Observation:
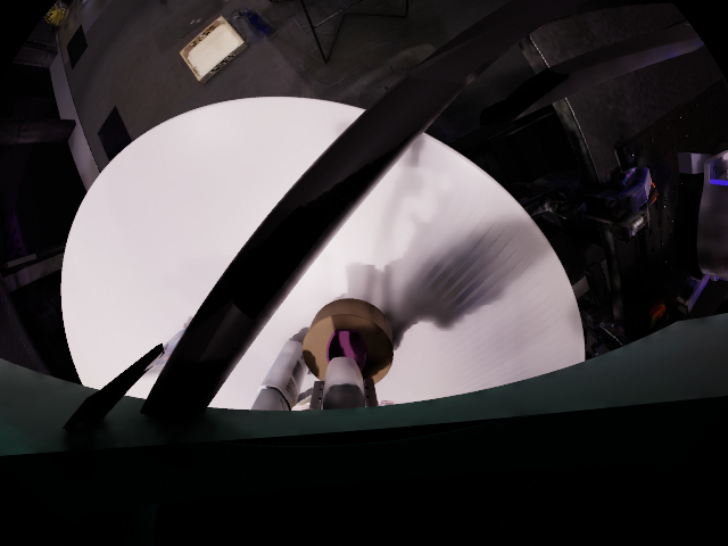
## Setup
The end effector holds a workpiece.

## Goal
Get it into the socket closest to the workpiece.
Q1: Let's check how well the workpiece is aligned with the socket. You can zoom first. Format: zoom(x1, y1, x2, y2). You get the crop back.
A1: zoom(290, 330, 430, 470)
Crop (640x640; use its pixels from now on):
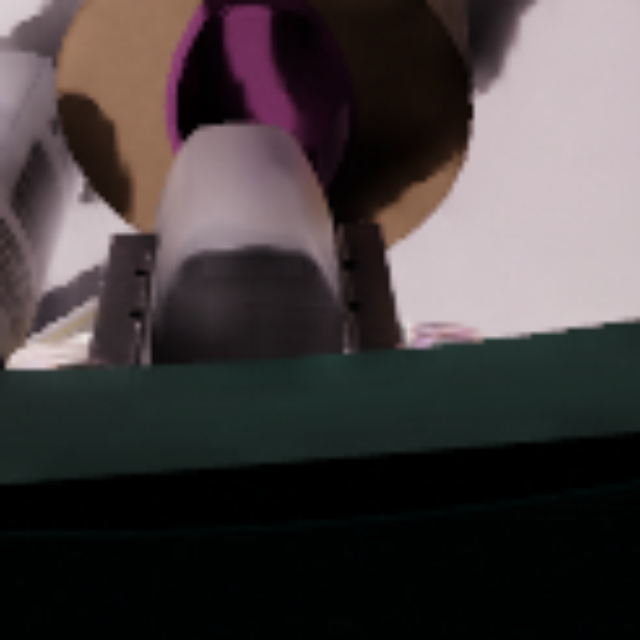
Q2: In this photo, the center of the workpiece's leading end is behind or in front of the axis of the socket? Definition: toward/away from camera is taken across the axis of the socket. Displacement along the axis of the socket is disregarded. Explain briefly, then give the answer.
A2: Leading end at x=242, y=248, socket at x=260, y=118
Gap along the axis ≈ 26.2 mm
Pushed straight in, it lands at x=259, y=161
Its miss has a component of 41.9 px away from the viewer
Scale that way ≈ 4.34 px/mm
Offset = 41.9 / 4.34 = 9.7 mm
Answer: behind
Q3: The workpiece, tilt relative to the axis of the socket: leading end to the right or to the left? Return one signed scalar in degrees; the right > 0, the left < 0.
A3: -6
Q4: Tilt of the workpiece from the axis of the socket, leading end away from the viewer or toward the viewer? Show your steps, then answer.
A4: If it were straight, the workpiece would be seen about 40° from end-on
It's seen about 26° from end-on
Its rear end leans 40 - 26 = 14° toward the viewer, so its leading end points away from the viewer
Answer: away
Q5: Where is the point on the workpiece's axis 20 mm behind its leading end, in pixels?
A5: x=246, y=303
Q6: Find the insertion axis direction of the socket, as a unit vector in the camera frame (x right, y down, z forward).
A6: [0.05, -0.29, 0.96]
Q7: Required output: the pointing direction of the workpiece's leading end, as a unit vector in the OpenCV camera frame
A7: [-0.10, -0.06, 0.99]
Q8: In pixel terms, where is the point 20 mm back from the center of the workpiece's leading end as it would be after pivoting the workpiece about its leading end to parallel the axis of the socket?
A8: x=228, y=326
